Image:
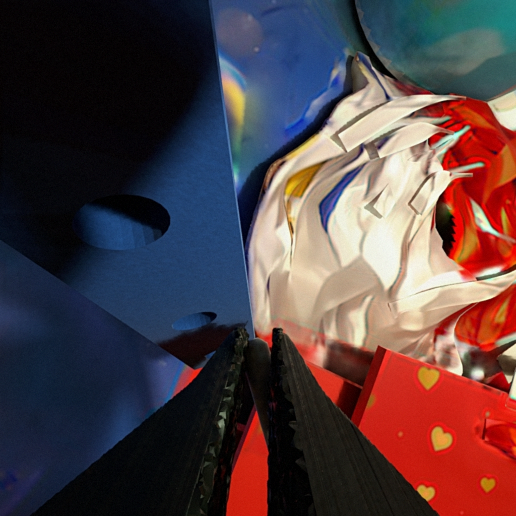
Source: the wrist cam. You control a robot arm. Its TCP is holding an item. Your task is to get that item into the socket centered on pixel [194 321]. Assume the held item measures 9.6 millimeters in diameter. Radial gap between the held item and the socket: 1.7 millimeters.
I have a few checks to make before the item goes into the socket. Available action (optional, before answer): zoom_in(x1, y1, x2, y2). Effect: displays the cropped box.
zoom_in(170, 220, 410, 460)
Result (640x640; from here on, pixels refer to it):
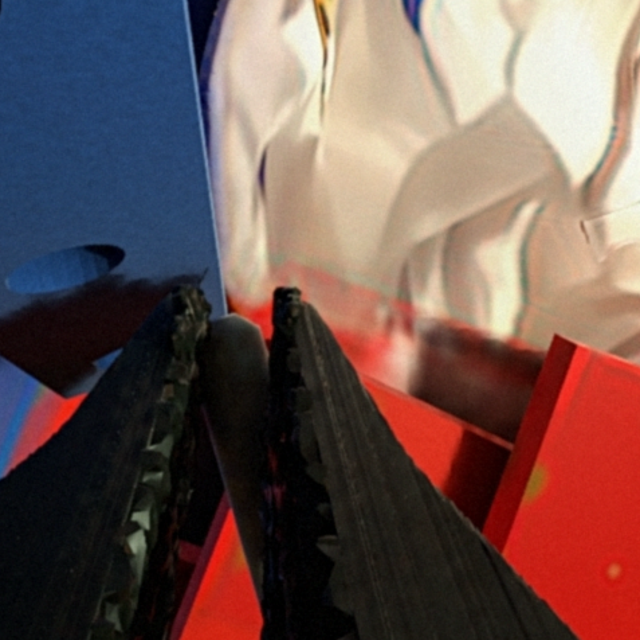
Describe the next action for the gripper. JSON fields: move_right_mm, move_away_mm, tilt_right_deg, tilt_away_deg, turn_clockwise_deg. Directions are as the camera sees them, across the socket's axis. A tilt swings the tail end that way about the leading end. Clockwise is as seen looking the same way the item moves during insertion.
{"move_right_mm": -15.3, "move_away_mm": -16.0, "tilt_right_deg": -1, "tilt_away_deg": -17, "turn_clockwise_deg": 0}
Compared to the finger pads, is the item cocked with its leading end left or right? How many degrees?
Left, 22°
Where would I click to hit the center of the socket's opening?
(66, 269)
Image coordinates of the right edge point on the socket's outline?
(125, 252)
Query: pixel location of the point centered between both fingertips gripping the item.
(237, 332)
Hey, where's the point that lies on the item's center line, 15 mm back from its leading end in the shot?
(252, 440)
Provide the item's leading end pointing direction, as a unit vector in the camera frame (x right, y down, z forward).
[-0.29, -0.94, 0.15]
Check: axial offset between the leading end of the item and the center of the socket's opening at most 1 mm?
No
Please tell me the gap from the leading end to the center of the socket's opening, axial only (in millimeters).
6.4 mm
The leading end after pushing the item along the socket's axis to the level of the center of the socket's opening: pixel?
(202, 271)
